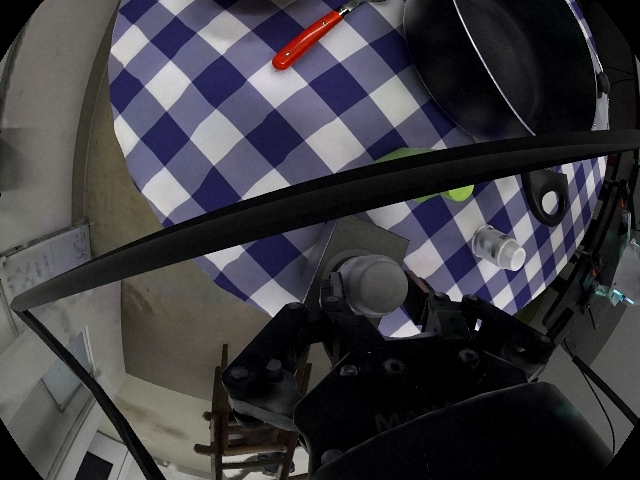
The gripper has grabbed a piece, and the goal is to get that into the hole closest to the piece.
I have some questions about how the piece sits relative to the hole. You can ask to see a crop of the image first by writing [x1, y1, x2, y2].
[290, 220, 430, 360]
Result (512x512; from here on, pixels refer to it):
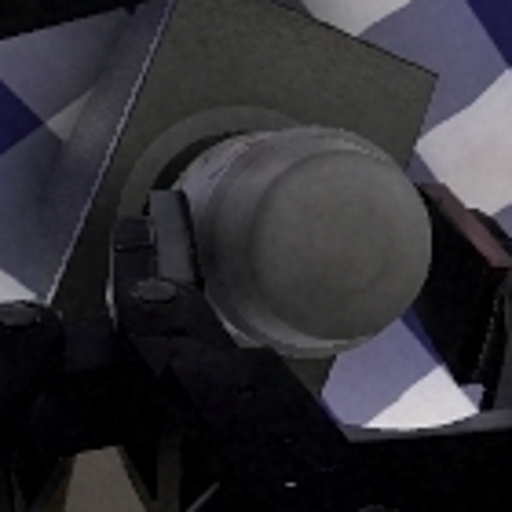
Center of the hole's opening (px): (241, 231)
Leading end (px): (264, 236)
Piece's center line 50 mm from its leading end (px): (315, 242)
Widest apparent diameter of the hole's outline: 202 px
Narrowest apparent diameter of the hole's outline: 195 px
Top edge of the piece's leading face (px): (263, 132)
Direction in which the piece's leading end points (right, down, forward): [0.00, 0.15, 0.99]
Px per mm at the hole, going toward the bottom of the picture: 4.3
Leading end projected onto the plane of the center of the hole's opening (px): (250, 233)
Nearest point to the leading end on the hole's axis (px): (255, 233)
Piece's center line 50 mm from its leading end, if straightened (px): (341, 247)

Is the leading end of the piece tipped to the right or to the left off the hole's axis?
Right

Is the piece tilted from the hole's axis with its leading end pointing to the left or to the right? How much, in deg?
Right, 5.2 degrees

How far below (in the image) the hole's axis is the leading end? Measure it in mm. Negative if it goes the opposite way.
0.6
